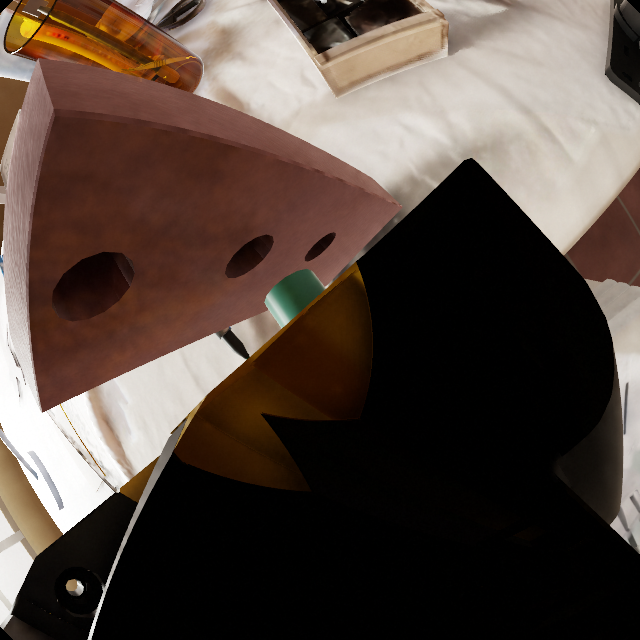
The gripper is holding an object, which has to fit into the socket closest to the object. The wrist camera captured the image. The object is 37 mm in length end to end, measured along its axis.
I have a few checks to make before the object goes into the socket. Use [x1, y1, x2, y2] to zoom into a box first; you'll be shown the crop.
[190, 160, 370, 340]
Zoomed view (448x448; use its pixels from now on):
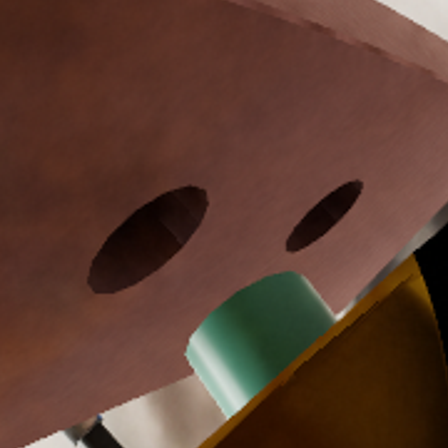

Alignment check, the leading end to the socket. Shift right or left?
left

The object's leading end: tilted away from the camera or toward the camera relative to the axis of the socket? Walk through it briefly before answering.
If it were straight, the object would be seen about 76° from end-on
It's seen about 67° from end-on
Its rear end leans 76 - 67 = 9° toward the camera, so its leading end points away from the camera
Answer: away

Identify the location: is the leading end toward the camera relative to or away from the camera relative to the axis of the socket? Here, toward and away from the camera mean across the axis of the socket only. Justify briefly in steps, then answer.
Leading end at (245, 318), socket at (149, 241)
Gap along the axis ≈ 14.9 mm
Pushed straight in, it lands at (160, 221)
Its miss has a component of 8.3 px toward the camera
Scale that way ≈ 3.49 px/mm
Offset = 8.3 / 3.49 = 2.4 mm
Answer: toward
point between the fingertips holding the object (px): (362, 437)
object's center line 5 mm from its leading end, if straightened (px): (276, 353)
